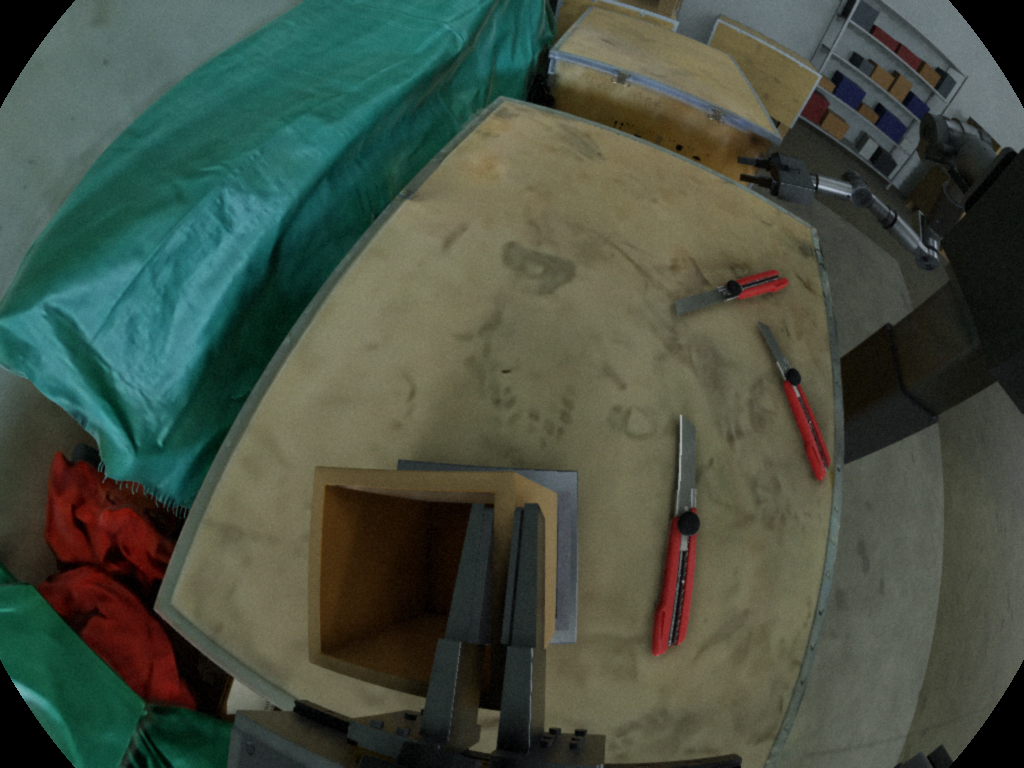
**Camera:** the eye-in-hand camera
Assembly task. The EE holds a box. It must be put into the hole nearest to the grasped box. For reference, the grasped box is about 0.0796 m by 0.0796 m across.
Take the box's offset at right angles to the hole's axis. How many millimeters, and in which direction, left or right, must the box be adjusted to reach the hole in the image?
11 mm, right
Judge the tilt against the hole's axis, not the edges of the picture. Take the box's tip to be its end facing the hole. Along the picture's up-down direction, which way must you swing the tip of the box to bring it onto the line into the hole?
Downward
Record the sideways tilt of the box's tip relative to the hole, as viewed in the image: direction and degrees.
Right, 20°
